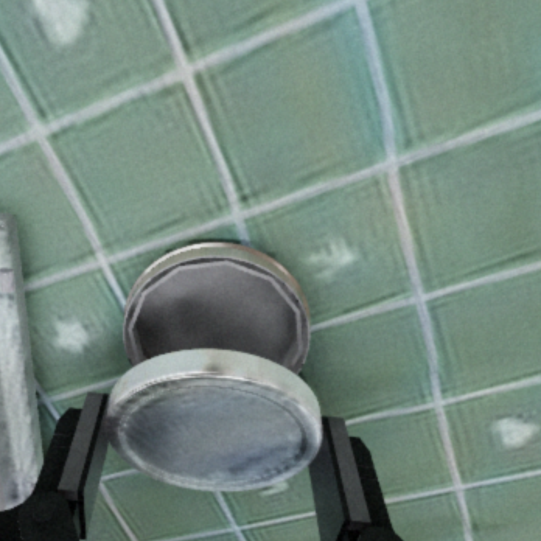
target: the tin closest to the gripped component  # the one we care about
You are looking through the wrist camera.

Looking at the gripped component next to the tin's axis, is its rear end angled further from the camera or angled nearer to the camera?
further

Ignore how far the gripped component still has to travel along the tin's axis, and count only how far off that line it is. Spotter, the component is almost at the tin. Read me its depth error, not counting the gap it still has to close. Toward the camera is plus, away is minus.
-15.1 mm

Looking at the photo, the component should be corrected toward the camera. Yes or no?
Yes

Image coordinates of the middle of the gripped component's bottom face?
(212, 416)

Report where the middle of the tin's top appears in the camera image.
(214, 340)

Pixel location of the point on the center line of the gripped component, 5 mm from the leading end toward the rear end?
(211, 430)

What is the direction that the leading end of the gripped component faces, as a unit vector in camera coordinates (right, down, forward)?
[0.08, -0.68, 0.73]

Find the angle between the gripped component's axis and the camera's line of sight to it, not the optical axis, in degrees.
57 deg

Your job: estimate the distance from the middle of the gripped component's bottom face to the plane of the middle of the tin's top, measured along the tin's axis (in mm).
21.1 mm

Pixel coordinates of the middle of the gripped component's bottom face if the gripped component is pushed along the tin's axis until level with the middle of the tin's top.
(213, 376)

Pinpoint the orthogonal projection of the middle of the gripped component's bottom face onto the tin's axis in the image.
(213, 379)
